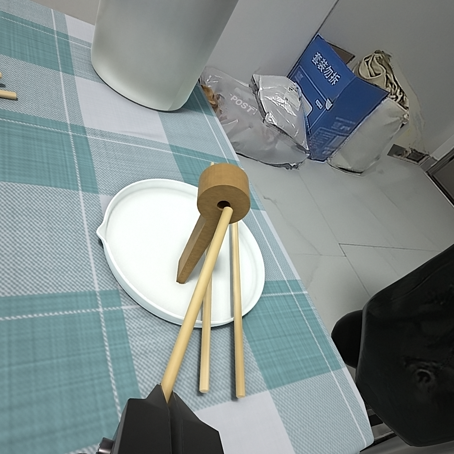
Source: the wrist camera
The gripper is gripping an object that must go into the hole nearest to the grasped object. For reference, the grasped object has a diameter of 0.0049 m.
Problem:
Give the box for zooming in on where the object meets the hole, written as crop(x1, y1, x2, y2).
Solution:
crop(170, 160, 270, 260)
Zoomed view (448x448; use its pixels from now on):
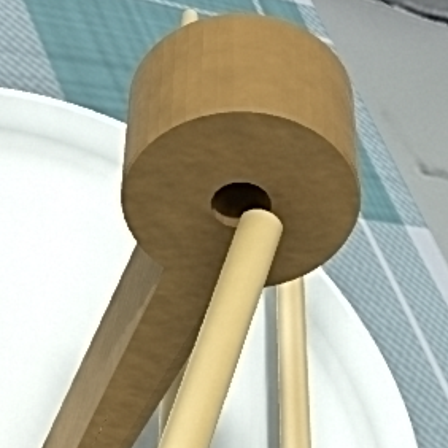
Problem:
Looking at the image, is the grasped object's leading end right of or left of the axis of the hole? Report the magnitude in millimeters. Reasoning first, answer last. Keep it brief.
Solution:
Leading end at (263, 220), hole at (240, 205)
Gap along the axis ≈ 2.1 mm
Pushed straight in, it lands at (262, 207)
Its miss has a component of 22.0 px right
Scale that way ≈ 8.71 px/mm
Offset = 22.0 / 8.71 = 2.5 mm
So: 2.5 mm right
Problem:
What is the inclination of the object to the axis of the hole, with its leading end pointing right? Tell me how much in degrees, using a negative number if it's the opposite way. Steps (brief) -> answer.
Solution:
Leading end at (263, 220)
20 mm back along its center line: (212, 365)
If it were straight, that would be at (264, 348)
The difference has a component of 52.6 px left
At about 9.43 px/mm, that's 52.6 / 9.43 = 5.6 mm
Its tail end leans asin(5.6 / 20) = 16° that way, so its leading end points right
So: +16
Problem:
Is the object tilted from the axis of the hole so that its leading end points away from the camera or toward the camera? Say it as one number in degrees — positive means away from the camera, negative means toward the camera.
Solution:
-12
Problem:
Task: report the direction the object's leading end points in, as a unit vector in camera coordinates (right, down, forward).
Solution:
[0.27, -0.81, 0.52]
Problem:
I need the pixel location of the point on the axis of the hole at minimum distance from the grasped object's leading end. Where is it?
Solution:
(240, 217)
